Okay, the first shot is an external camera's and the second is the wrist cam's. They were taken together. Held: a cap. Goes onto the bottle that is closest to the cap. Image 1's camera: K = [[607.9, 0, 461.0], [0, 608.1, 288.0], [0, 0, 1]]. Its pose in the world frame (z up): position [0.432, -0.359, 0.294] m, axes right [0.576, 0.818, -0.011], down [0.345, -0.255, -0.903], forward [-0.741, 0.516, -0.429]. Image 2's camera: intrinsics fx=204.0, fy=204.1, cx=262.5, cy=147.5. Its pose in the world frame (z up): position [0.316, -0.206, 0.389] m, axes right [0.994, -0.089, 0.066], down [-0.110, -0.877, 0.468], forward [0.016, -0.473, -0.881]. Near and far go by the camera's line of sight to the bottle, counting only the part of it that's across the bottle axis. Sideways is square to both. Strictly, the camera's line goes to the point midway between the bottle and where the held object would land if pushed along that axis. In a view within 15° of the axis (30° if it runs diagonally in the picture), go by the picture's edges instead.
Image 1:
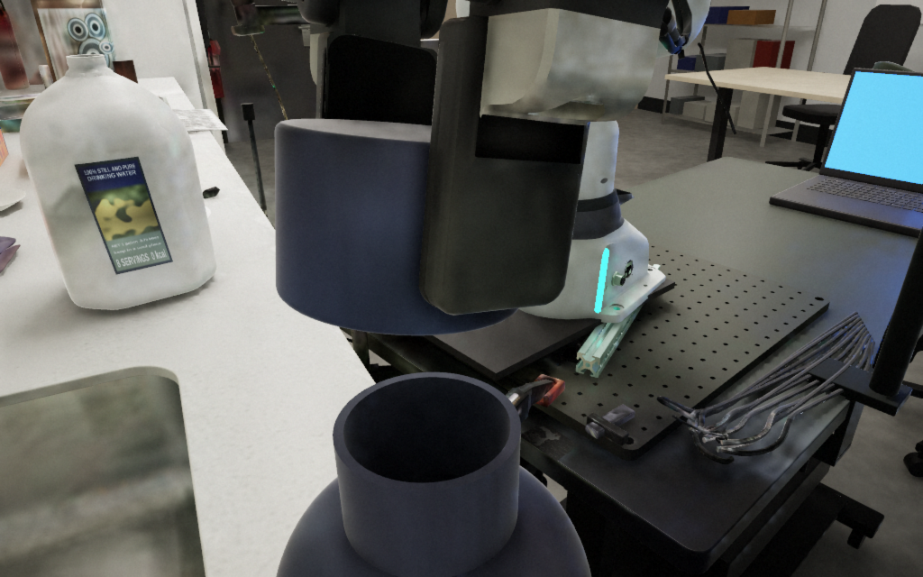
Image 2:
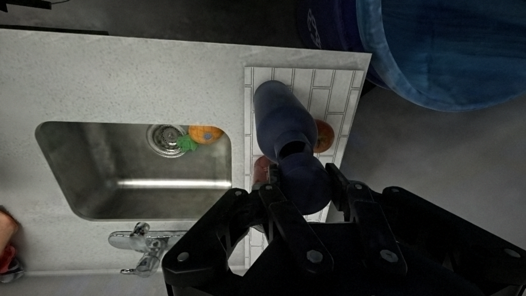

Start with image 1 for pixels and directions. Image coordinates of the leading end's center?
(401, 291)

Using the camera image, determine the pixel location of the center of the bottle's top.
(427, 423)

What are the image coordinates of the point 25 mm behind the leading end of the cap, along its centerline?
(410, 145)

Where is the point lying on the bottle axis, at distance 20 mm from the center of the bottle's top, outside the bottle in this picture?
(423, 333)

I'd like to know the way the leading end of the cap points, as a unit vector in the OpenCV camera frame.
[-0.09, 0.95, 0.31]

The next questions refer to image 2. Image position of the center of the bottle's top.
(295, 155)

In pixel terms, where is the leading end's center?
(299, 175)

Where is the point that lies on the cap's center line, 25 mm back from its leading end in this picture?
(304, 190)

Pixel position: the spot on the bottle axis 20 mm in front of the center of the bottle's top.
(299, 166)

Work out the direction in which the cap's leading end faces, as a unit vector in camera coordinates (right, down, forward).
[0.00, -0.33, 0.94]

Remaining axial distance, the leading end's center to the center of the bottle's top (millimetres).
28.4 mm

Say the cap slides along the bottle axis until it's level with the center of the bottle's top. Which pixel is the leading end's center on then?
(292, 158)

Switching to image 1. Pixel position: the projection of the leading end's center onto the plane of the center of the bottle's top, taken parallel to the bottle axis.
(409, 421)

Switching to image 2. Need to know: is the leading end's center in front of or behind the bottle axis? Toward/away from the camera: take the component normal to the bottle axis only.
behind

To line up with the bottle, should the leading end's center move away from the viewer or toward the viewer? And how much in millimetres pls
toward, 1.8 mm

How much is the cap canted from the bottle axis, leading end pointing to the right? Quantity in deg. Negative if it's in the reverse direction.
0

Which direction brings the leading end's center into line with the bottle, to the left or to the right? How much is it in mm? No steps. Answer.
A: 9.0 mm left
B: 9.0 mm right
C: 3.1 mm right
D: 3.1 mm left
C

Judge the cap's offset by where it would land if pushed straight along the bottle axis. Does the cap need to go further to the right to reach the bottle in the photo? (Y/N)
Y

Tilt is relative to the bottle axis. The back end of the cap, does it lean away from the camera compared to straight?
No

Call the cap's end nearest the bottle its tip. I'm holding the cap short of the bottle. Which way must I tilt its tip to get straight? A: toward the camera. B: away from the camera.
A

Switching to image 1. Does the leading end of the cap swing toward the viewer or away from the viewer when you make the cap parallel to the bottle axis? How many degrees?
away, 7°

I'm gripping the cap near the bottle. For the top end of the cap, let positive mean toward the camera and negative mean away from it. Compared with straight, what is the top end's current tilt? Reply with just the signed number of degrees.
-7
